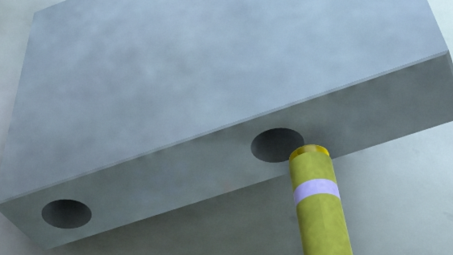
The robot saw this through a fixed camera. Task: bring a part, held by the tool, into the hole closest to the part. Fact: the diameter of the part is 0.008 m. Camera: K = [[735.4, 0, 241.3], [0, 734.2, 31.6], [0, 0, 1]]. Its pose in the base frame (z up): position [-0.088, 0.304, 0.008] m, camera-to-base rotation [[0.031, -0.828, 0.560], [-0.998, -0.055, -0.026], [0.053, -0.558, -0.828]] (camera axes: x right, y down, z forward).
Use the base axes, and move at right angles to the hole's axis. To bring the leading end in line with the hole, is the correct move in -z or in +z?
-z
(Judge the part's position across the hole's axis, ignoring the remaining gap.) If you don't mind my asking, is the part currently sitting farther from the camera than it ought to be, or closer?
closer
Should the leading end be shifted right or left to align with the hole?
left
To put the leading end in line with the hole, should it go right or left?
left
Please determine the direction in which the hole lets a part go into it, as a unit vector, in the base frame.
[0.96, 0.09, -0.27]
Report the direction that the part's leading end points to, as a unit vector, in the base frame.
[0.97, 0.11, -0.24]
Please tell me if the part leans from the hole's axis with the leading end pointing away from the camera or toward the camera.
toward
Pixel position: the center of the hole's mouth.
(277, 145)
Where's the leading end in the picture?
(308, 155)
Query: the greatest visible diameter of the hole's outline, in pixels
54 px
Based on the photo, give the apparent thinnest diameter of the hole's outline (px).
34 px
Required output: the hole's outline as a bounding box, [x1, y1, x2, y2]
[250, 128, 304, 162]
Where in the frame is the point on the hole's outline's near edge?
(274, 127)
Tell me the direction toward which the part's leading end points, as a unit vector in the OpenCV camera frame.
[-0.09, -0.67, 0.73]
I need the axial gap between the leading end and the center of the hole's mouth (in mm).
5.2 mm
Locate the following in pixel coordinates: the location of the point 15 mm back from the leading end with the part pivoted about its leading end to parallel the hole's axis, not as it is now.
(321, 223)
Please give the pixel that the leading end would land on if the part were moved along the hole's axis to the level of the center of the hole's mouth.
(304, 134)
